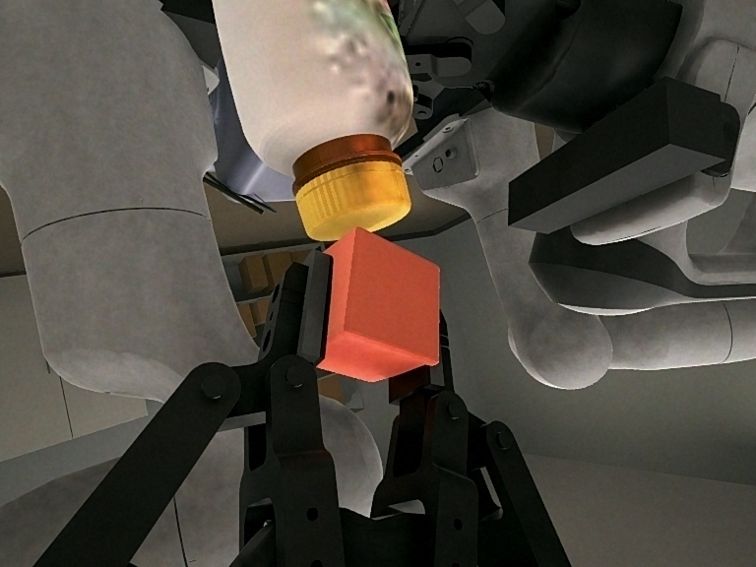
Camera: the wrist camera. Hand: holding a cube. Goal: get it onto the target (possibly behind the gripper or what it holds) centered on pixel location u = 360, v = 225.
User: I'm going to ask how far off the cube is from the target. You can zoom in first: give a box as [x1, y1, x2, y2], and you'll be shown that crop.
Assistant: [240, 160, 500, 420]
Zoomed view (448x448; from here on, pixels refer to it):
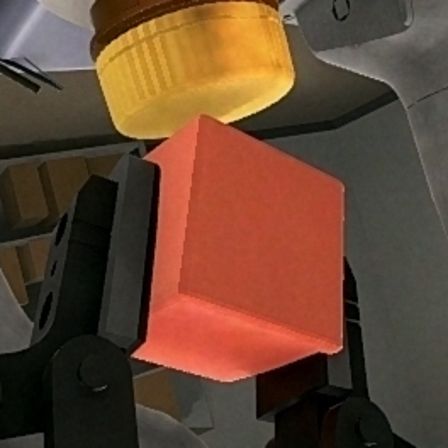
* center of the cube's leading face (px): (223, 182)
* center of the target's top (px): (207, 111)
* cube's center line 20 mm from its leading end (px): (214, 271)
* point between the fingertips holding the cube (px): (212, 237)
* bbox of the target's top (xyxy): [118, 77, 295, 140]
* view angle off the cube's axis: 59°
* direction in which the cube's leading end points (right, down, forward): [0.08, -0.88, 0.47]
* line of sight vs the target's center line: 77°
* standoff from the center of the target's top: 15 mm
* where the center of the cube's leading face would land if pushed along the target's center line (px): (204, 112)
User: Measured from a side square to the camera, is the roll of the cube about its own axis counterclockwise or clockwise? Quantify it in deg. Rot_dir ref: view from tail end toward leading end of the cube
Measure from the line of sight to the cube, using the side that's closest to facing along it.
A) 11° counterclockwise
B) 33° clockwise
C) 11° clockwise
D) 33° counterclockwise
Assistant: B
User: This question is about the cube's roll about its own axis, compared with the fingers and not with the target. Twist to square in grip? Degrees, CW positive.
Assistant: -8°
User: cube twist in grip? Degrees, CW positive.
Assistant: +8°
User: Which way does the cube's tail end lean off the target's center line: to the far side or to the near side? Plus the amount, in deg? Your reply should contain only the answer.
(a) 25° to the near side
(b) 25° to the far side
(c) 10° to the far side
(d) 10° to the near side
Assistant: a
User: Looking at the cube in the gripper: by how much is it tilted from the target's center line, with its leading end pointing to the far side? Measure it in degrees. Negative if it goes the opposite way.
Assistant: 25
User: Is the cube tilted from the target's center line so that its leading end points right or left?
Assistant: right
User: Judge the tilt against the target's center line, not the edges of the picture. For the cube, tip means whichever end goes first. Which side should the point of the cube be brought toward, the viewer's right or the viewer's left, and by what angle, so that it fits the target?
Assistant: The viewer's left, 18°
